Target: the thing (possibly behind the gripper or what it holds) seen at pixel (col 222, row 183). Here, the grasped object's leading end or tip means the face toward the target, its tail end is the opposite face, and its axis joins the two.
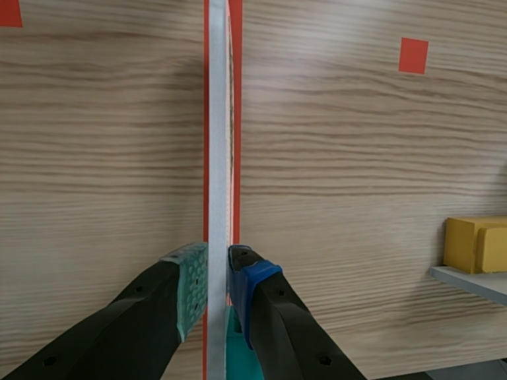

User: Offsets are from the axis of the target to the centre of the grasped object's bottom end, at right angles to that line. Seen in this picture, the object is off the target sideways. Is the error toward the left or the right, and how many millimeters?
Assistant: Toward the right, 1.1 mm

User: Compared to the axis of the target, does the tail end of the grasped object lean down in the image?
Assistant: no

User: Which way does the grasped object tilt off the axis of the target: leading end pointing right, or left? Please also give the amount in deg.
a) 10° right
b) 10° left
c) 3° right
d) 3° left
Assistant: a

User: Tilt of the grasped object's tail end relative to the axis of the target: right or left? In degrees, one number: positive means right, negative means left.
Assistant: -10

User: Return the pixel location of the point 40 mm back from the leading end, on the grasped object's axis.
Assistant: (221, 177)

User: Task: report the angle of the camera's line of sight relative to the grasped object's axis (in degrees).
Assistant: 5°

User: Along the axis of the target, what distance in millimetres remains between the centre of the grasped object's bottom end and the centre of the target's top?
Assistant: Can't tell exactly when looking along the axis: about 3 to 20 mm. A side view would settle it.

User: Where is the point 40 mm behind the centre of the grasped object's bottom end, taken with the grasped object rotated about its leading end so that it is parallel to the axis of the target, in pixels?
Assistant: (241, 192)

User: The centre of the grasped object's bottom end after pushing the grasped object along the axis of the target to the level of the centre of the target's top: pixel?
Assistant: (224, 183)
